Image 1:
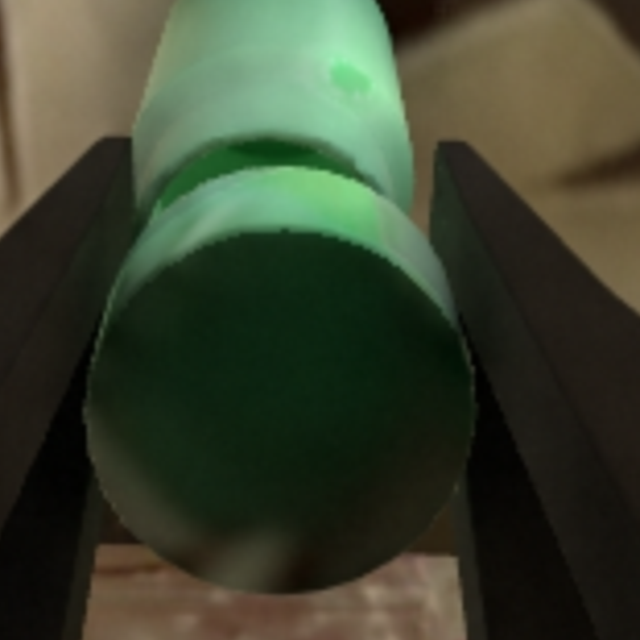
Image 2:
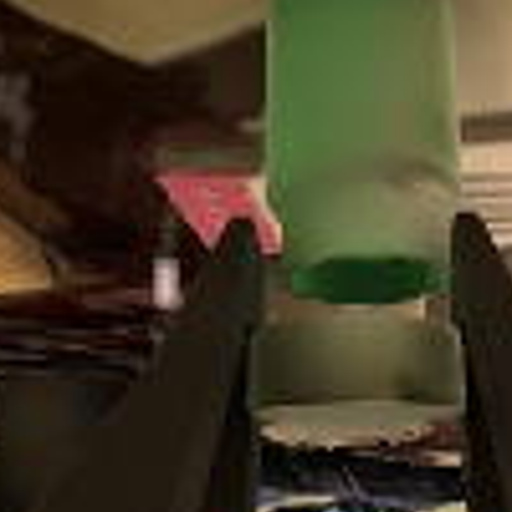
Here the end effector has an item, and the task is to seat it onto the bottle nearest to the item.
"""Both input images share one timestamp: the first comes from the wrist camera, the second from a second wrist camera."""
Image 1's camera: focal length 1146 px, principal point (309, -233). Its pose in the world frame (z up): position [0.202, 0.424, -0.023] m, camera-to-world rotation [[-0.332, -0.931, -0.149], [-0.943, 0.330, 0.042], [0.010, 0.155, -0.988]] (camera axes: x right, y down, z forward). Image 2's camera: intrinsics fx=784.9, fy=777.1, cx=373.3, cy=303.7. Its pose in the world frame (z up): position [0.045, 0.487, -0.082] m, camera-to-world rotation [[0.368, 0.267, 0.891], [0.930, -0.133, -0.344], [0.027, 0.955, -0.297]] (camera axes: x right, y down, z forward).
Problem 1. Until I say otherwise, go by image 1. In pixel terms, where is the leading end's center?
(281, 331)
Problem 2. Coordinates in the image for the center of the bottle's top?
(265, 256)
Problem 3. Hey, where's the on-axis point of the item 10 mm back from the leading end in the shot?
(281, 410)
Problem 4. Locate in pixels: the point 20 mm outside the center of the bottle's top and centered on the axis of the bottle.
(258, 411)
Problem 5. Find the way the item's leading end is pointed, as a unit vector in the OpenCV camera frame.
[-0.02, -0.10, 0.99]
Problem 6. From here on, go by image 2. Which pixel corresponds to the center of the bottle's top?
(366, 283)
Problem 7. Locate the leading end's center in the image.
(356, 337)
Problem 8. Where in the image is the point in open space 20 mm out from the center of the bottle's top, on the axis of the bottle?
(369, 418)
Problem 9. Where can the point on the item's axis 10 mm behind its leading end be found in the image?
(356, 407)
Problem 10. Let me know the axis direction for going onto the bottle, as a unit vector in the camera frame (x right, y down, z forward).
[-0.03, -0.95, 0.30]
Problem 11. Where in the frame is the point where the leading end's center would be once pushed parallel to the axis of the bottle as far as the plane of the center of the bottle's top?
(355, 280)
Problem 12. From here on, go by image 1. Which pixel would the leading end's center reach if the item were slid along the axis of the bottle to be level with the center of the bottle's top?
(282, 271)
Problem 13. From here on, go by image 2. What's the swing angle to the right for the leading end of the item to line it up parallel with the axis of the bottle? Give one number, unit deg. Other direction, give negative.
-1
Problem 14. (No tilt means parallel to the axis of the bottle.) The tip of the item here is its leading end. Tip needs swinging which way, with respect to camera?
Away from the camera.
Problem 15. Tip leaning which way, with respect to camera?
Toward the camera.
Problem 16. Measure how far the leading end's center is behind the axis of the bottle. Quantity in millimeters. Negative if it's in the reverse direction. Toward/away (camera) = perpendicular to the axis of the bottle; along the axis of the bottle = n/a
-1.5
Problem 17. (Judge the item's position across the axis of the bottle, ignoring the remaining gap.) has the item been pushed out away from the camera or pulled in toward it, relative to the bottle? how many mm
pulled in toward the camera, 1.5 mm
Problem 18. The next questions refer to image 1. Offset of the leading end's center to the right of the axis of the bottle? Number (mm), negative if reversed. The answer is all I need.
1.6
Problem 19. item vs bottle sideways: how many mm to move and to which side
1.6 mm, left
